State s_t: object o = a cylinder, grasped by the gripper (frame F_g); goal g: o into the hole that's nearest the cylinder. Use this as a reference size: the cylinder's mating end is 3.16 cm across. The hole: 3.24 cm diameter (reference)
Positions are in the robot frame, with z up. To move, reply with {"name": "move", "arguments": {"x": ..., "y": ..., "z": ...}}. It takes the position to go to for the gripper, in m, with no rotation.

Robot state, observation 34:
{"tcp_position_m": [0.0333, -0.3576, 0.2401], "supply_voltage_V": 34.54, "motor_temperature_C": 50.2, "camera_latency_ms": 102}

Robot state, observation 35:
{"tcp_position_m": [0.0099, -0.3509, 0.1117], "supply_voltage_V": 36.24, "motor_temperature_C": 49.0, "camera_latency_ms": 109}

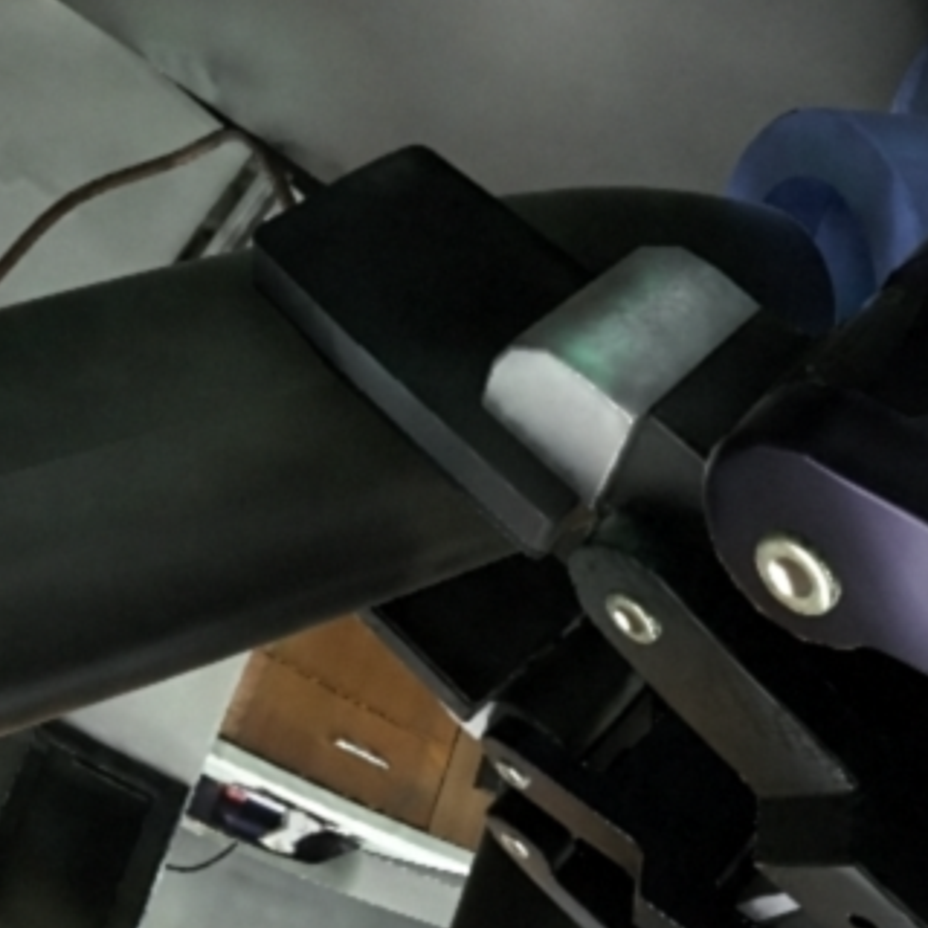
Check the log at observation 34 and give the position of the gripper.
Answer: [0.0333, -0.3576, 0.2401]
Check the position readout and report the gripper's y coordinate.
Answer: -0.3509
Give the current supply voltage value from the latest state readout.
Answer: 36.24 V
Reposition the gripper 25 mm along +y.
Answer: {"name": "move", "arguments": {"x": 0.0099, "y": -0.3259, "z": 0.1117}}
